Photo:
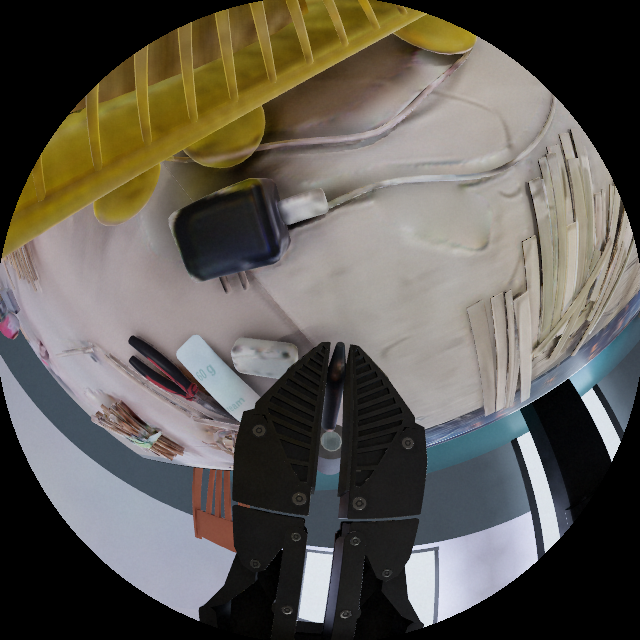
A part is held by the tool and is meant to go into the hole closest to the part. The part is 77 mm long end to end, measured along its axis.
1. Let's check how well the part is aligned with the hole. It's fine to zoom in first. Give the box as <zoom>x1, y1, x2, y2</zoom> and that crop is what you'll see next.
<zoom>280, 380, 380, 480</zoom>
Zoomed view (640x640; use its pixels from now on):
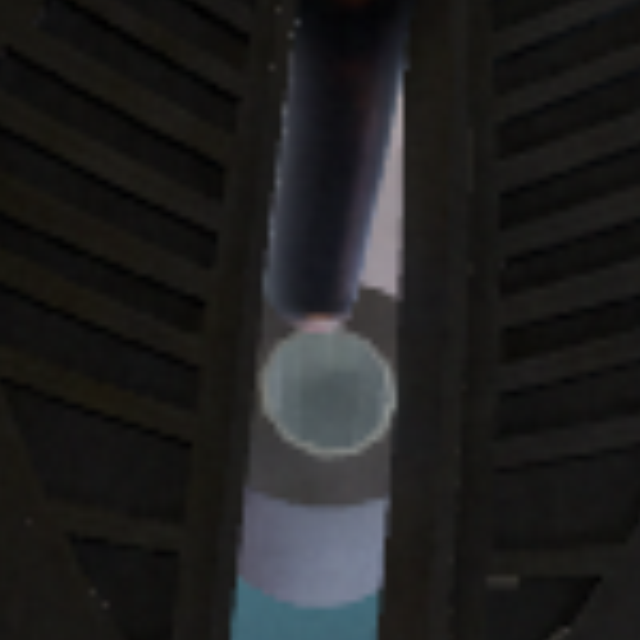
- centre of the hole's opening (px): (328, 389)
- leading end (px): (308, 293)
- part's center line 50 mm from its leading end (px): (354, 9)
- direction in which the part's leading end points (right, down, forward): [-0.05, 0.82, 0.56]
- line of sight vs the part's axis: 29°
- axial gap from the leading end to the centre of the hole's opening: 22 mm
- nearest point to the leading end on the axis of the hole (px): (334, 310)
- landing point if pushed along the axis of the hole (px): (305, 374)

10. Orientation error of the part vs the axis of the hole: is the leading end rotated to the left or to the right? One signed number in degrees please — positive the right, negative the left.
-3

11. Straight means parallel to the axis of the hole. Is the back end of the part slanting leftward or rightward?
It slants rightward.

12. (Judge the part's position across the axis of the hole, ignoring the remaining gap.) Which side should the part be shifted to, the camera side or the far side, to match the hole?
The camera side, 2 mm.

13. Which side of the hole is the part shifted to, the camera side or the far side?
The far side, 2 mm.
